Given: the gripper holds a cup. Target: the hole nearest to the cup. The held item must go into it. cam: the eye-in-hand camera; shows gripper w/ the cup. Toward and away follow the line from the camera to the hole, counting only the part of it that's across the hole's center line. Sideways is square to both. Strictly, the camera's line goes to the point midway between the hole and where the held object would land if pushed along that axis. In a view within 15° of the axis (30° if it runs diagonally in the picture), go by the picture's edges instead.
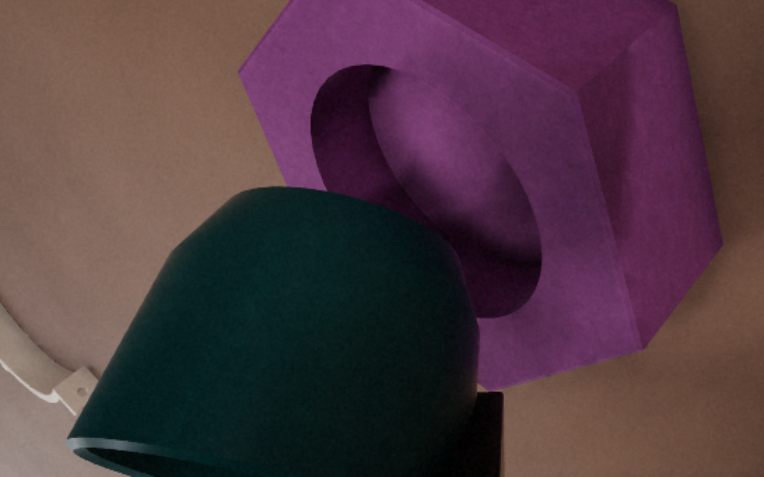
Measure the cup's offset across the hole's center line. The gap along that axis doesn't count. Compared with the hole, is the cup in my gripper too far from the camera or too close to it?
It's too far from the camera.
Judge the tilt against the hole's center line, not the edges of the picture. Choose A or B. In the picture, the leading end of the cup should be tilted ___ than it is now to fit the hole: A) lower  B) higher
A
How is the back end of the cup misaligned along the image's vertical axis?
Tilted down
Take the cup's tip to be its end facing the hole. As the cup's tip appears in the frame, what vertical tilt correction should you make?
Tip tilted down
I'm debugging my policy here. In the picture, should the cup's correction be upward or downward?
Downward
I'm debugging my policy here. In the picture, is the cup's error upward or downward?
Upward
